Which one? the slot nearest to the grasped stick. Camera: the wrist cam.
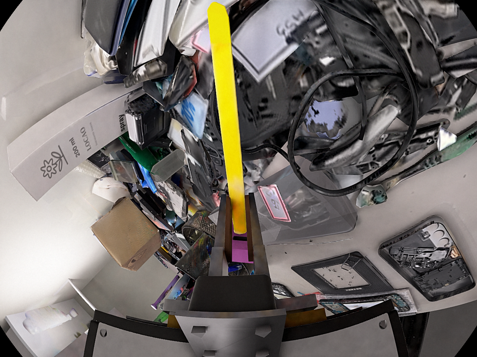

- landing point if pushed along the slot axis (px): (241,240)
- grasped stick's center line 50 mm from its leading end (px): (236,194)
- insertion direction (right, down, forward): [0.08, 0.76, 0.65]
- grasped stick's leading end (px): (240,233)
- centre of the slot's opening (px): (241,238)
